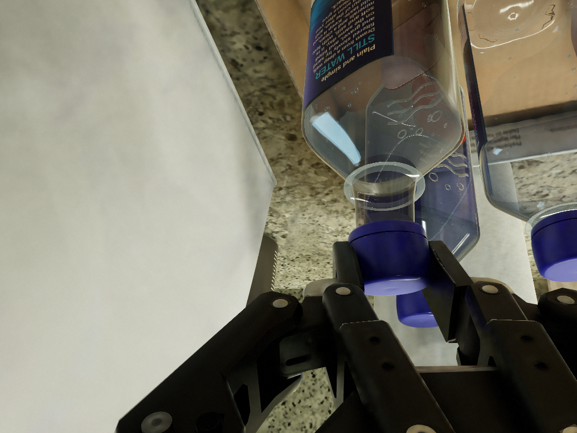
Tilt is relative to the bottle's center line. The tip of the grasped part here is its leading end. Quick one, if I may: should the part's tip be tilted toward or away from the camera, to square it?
Away
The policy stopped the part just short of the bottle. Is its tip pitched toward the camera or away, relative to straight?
Its tip is pitched toward the camera.
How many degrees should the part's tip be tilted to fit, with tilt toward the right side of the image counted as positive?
3°
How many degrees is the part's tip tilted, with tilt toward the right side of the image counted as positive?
-3°
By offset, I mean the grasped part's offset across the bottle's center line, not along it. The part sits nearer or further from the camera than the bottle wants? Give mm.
Nearer, 3 mm.
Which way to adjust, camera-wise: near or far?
Far.
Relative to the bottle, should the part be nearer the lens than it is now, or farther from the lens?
Farther
